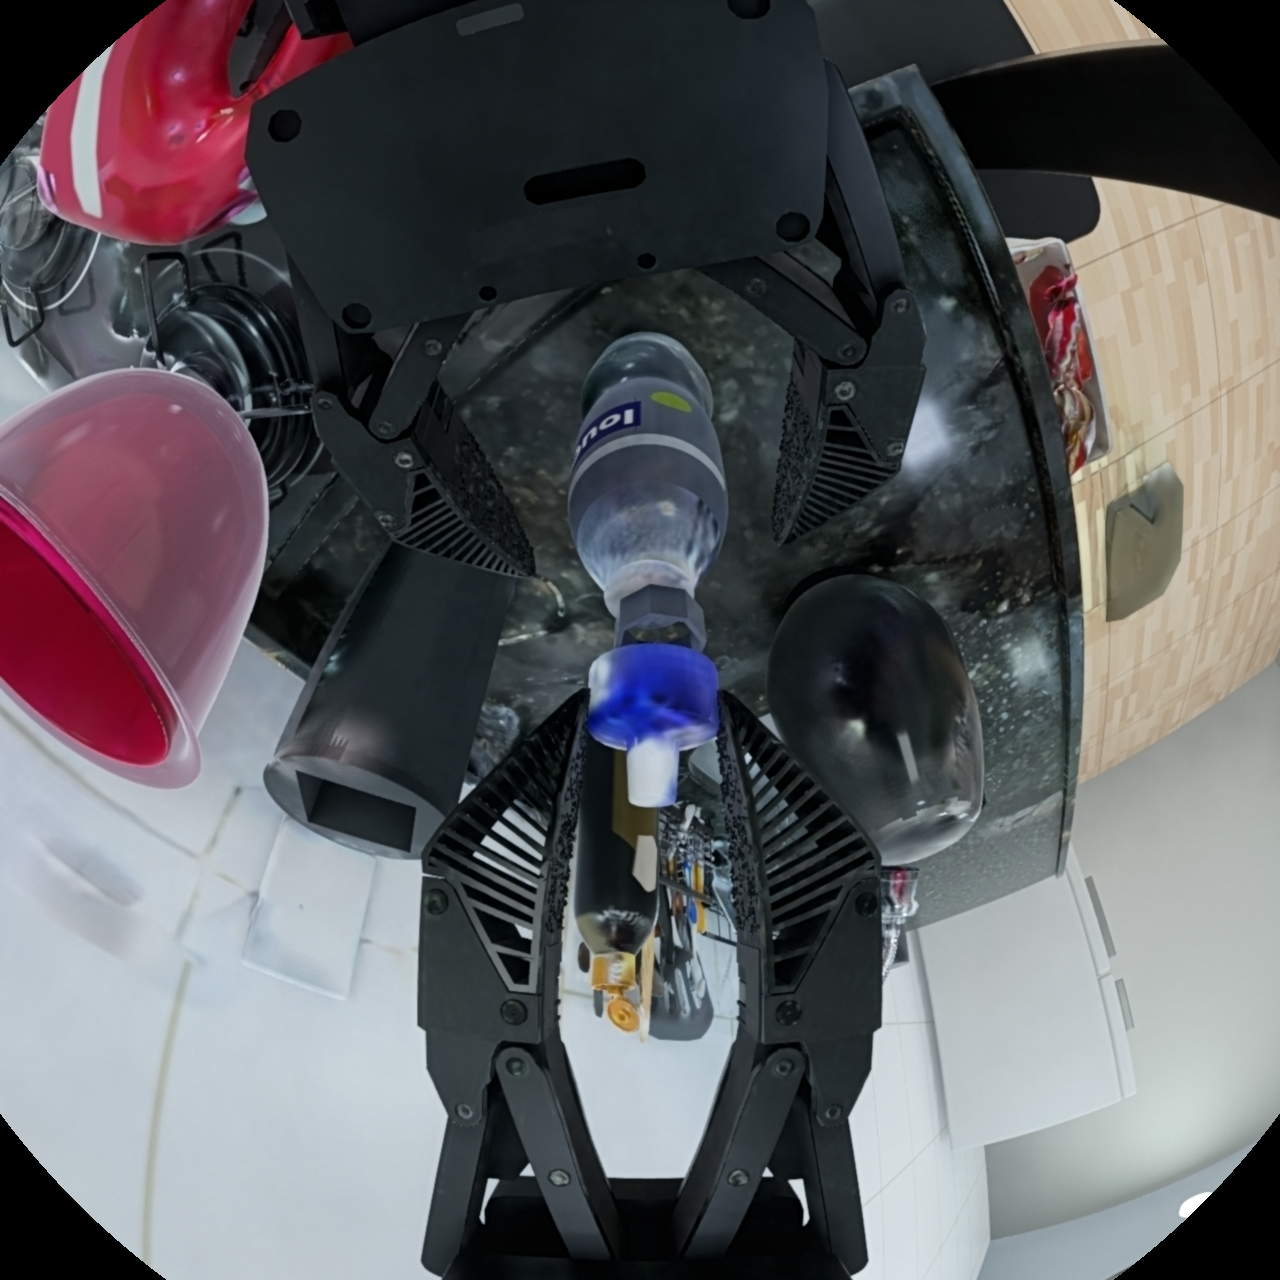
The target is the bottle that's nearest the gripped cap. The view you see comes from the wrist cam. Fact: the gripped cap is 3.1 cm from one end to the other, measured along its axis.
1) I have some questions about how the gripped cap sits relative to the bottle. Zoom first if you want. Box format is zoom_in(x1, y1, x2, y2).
zoom_in(490, 540, 830, 880)
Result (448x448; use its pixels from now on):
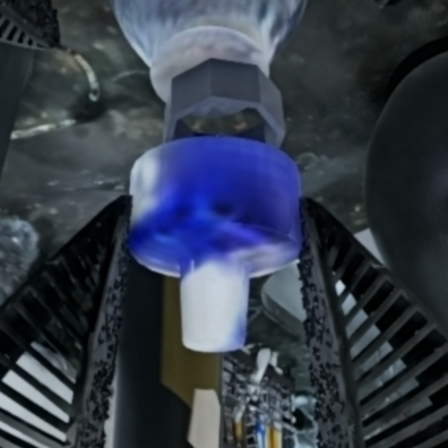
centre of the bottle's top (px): (223, 142)
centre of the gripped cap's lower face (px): (215, 175)
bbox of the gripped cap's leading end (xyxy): [131, 134, 299, 208]
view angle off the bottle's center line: 44.9°
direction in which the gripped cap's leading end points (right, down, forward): [0.02, -0.87, 0.50]
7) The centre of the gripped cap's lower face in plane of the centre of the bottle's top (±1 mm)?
no
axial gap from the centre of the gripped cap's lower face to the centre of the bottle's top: 14 mm
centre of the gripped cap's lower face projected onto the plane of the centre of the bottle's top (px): (214, 120)
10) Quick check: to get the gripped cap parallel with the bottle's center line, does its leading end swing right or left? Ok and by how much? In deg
1.4° left
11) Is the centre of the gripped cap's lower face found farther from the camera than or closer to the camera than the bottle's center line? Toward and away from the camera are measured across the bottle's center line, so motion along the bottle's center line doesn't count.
closer
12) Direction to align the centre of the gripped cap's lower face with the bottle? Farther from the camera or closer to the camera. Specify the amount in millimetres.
6 mm farther
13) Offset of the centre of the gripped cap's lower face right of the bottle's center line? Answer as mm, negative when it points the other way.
-2
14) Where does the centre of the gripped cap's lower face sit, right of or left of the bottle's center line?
left
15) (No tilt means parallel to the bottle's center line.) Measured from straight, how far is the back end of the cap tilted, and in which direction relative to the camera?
16.2°, away from the camera
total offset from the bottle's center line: 6 mm
